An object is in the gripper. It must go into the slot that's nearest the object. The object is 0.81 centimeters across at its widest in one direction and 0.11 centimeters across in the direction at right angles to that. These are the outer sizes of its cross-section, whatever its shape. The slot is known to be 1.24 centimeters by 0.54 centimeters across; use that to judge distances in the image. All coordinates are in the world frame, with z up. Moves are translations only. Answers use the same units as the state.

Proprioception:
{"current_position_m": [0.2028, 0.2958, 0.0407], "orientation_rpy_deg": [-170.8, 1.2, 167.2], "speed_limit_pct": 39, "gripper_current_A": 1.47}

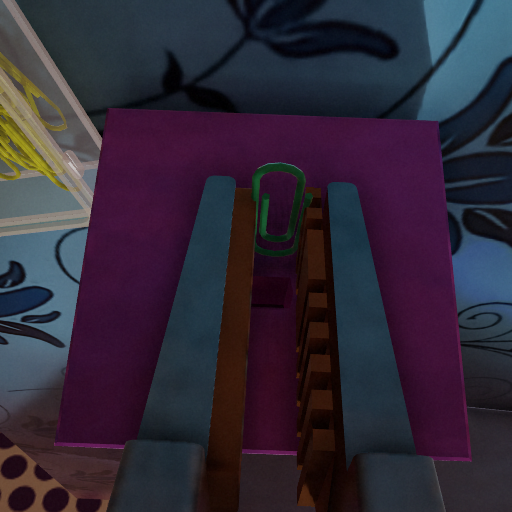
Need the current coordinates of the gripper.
[0.2028, 0.2958, 0.0407]

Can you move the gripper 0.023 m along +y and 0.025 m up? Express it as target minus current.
[0.0000, 0.0230, 0.0250]
